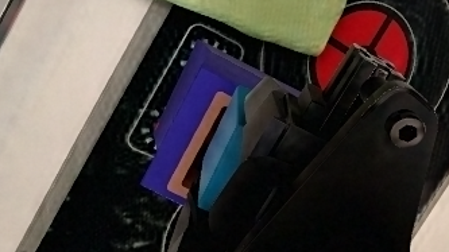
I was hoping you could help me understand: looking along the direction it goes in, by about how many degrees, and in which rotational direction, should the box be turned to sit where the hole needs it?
4° clockwise
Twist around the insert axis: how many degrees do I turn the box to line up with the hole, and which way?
4°, clockwise
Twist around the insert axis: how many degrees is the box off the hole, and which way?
4°, counterclockwise
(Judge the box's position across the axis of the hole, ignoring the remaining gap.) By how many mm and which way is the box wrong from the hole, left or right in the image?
4.7 mm right
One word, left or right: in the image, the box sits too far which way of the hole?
right
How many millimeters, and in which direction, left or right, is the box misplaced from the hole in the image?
4.7 mm, right
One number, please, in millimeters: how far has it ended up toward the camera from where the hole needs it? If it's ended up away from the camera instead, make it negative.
+13.3 mm
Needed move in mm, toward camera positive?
-13.3 mm
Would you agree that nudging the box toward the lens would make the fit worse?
Yes
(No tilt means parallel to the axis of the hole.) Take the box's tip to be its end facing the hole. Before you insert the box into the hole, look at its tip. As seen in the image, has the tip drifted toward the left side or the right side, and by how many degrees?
The left side, 5 degrees
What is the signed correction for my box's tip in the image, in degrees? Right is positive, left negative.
5°
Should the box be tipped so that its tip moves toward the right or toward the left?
Its tip should move toward the right.
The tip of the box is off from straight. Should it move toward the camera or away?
away
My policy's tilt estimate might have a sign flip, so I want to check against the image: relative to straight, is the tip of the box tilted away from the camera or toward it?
The tip is tilted toward the camera.
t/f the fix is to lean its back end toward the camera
true
